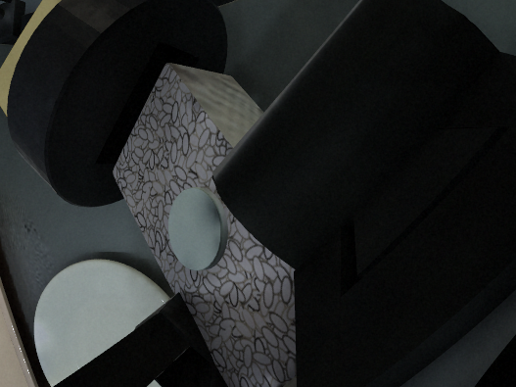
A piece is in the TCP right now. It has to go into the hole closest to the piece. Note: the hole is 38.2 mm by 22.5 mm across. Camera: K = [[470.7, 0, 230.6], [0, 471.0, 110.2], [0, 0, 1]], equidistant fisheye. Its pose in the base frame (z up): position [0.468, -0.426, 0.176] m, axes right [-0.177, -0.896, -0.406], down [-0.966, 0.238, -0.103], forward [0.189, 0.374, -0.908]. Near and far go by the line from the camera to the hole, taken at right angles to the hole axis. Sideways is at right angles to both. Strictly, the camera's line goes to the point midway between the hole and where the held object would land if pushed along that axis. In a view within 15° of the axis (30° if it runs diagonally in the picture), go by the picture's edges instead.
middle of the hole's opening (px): (148, 108)
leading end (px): (169, 123)
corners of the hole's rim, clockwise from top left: (159, 41), (199, 57), (141, 164), (94, 164)
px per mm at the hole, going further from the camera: 1.8
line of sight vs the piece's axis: 48°
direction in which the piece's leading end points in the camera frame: [-0.49, -0.60, 0.63]
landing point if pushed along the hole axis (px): (144, 105)
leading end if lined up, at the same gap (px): (173, 126)
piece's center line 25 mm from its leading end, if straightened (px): (240, 175)
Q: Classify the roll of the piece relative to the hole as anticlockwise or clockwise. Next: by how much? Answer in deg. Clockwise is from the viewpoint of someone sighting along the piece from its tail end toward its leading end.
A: anticlockwise, 12°
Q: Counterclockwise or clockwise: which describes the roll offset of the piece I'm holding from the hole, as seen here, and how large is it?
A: Counterclockwise, 12°.
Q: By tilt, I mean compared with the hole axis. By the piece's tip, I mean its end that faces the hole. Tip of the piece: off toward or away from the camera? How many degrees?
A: Away, 15°
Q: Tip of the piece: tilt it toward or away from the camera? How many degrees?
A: Toward, 15°
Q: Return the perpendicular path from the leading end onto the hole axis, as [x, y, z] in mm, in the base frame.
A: [-0.5, 0.5, -2.8]
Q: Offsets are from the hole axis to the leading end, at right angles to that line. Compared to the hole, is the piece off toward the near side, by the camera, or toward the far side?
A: Toward the near side, 2.9 mm.
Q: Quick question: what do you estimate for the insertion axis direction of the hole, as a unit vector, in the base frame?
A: [0.70, 0.71, 0.00]
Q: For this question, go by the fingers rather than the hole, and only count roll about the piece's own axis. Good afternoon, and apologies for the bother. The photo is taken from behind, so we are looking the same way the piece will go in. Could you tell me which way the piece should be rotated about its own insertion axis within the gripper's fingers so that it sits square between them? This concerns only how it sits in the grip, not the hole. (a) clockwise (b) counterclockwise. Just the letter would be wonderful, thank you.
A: a
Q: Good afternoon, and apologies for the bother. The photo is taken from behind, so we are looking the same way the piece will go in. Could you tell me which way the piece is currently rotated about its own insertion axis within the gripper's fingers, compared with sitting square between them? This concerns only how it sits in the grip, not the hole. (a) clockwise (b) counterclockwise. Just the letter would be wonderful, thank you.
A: b
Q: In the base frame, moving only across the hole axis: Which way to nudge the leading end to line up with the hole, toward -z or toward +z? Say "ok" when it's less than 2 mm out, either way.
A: -z
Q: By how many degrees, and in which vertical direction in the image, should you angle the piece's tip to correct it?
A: 15° down
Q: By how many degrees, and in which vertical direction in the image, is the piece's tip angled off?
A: 15° up
